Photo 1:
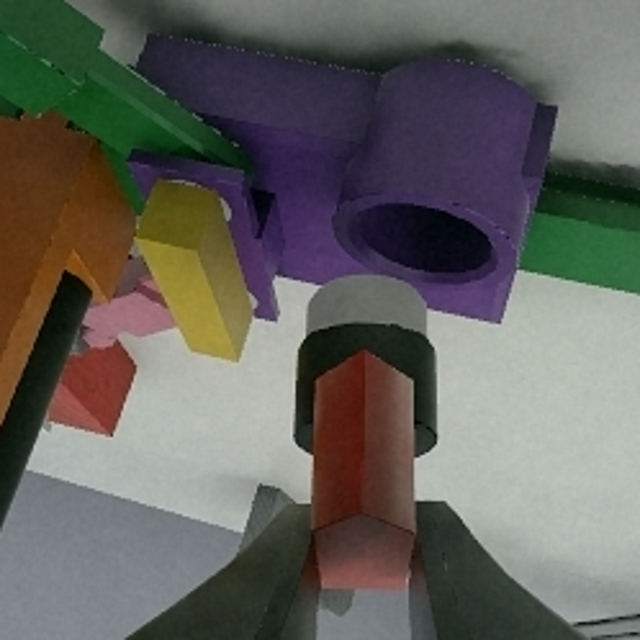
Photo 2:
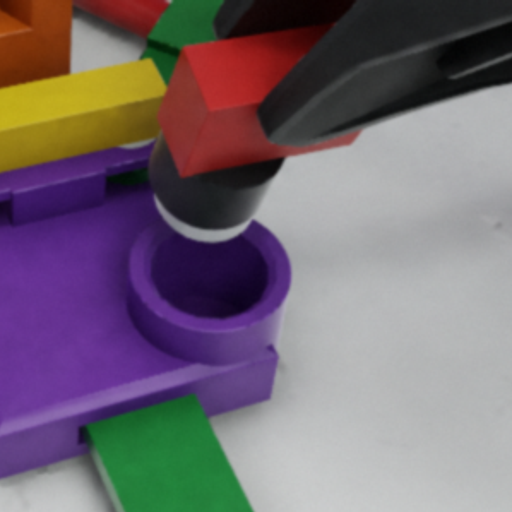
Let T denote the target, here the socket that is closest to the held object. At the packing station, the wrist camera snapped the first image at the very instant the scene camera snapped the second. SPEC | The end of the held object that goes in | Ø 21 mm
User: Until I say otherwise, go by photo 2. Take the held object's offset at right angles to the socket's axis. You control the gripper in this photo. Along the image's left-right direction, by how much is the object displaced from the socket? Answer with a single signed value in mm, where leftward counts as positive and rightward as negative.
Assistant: +3 mm
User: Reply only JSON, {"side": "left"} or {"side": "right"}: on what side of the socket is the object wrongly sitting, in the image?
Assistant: {"side": "left"}
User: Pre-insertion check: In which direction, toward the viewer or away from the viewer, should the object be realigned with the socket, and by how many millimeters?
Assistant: Toward the viewer, 6 mm
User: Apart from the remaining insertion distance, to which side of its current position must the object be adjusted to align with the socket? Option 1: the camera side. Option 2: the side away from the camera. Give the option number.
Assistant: 1
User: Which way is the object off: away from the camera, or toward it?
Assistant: away
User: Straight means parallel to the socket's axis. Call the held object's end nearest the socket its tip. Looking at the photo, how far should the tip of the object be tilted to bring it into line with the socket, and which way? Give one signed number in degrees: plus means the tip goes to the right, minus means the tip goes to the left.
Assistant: 10°
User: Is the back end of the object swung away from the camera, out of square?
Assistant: No
